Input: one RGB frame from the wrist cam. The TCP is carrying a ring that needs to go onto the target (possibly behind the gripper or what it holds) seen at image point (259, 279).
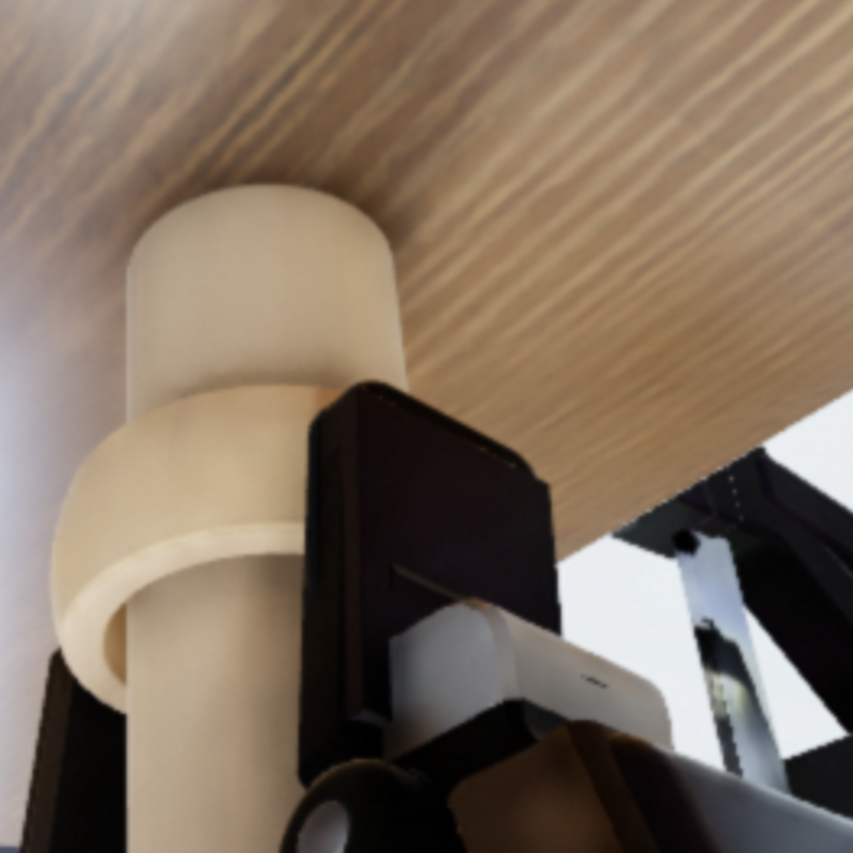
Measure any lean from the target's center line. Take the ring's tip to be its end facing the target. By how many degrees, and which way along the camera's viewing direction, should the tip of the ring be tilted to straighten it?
5° toward the camera
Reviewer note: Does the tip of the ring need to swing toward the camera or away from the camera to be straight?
The tip needs to swing 5° toward the camera.
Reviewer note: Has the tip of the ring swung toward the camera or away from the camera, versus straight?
The tip has swung 5° away from the camera.
